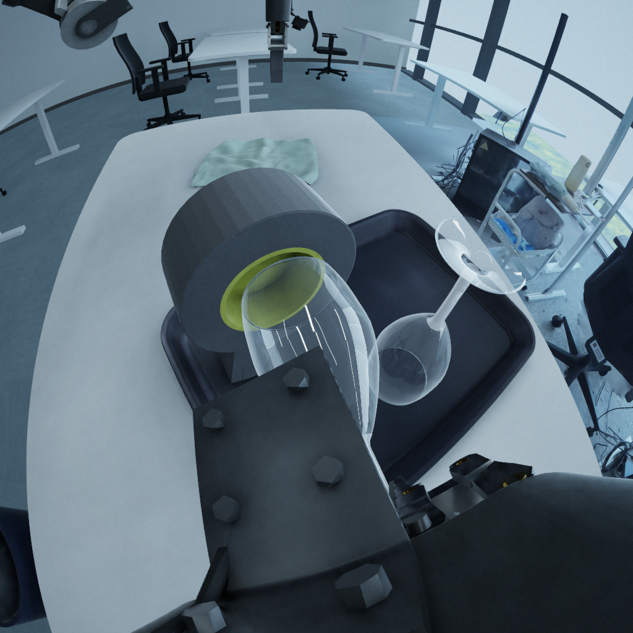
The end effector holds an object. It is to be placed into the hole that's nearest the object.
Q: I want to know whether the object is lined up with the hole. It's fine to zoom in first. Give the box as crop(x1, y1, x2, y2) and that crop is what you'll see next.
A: crop(150, 130, 360, 340)
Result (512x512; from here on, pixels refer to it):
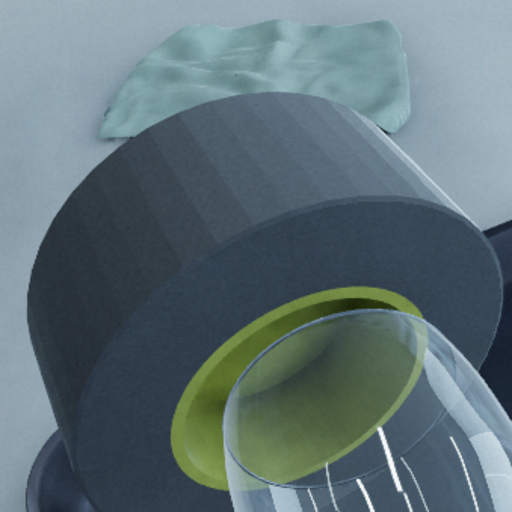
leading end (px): (342, 405)
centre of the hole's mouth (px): (305, 398)
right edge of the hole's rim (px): (414, 330)
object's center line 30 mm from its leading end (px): (377, 484)
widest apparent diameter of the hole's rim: 260 px
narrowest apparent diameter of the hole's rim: 145 px
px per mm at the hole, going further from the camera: 1.9
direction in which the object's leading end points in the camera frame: [-0.36, -0.73, 0.58]
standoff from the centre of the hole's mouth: 10 mm
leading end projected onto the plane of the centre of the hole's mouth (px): (326, 380)

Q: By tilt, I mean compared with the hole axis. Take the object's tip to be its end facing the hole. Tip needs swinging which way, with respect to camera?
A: Toward the camera.

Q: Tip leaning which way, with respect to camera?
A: Away from the camera.

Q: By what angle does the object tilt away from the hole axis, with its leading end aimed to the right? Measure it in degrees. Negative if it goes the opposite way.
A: 7

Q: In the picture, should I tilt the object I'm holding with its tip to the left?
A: Yes

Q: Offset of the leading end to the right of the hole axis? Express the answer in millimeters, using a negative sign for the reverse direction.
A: 8

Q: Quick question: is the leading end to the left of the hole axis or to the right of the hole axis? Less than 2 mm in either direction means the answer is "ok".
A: right
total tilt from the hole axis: 11°
